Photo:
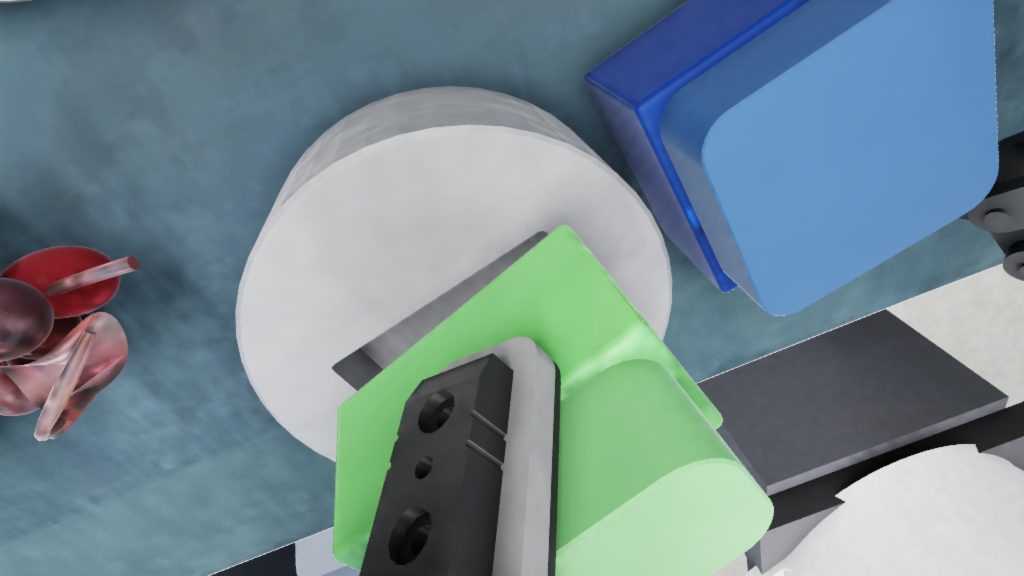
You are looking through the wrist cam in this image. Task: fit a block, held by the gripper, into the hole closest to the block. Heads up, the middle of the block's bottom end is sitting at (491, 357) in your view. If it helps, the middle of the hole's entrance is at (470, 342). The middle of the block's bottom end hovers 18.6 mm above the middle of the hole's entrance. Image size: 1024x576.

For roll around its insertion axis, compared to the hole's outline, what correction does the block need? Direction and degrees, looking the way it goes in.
Clockwise 5°
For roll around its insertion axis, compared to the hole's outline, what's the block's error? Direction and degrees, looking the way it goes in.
Counterclockwise 5°
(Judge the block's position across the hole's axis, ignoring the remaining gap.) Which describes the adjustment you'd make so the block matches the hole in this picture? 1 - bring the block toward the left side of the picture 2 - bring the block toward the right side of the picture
1
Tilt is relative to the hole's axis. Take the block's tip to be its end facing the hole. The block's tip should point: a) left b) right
b
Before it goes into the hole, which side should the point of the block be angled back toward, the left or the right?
It should be angled back toward the right.
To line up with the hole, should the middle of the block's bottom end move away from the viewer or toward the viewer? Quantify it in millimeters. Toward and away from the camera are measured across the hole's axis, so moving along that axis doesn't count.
9.2 mm away
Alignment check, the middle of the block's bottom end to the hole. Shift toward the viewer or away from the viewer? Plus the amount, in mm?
9.2 mm away
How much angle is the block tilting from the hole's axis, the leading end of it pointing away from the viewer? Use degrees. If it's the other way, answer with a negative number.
0
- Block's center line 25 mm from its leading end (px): (519, 437)
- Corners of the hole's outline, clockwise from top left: (328, 367), (544, 227), (604, 318), (410, 435)
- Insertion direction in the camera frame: [-0.19, -0.52, 0.83]
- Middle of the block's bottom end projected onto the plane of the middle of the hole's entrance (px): (480, 311)
